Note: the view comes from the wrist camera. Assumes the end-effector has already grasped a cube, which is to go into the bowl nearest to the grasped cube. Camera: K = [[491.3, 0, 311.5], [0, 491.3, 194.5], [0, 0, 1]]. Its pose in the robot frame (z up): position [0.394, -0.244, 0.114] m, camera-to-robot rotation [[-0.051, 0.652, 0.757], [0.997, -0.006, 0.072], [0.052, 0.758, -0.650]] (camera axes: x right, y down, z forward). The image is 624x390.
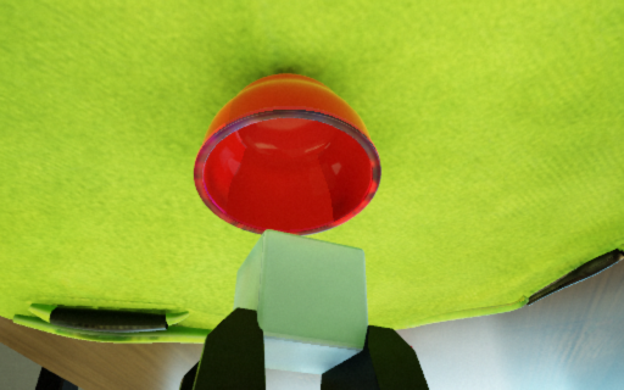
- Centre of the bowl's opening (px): (288, 183)
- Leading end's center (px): (298, 258)
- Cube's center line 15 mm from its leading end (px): (296, 319)
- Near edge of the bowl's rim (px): (285, 118)
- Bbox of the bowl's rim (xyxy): [203, 118, 371, 232]
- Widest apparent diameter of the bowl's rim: 169 px
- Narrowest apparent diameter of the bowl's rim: 114 px
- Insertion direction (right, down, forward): [-0.05, -0.76, 0.65]
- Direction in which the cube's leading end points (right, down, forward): [0.01, -0.83, 0.55]
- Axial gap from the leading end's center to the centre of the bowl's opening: 18 mm
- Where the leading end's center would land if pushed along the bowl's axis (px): (296, 200)
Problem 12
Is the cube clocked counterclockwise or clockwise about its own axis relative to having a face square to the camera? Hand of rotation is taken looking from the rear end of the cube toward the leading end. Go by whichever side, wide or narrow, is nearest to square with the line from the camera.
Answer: Clockwise
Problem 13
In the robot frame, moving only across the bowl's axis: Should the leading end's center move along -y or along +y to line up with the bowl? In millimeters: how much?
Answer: 2 mm -y
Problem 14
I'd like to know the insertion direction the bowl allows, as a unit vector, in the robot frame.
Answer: [0.00, 0.00, -1.00]
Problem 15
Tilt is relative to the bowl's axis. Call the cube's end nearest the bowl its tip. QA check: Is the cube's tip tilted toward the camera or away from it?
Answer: The tip is tilted 7° toward the camera.
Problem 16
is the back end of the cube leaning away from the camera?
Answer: yes
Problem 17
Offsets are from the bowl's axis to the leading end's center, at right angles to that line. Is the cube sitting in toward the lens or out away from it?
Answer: out
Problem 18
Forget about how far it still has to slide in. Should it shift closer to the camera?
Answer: Yes
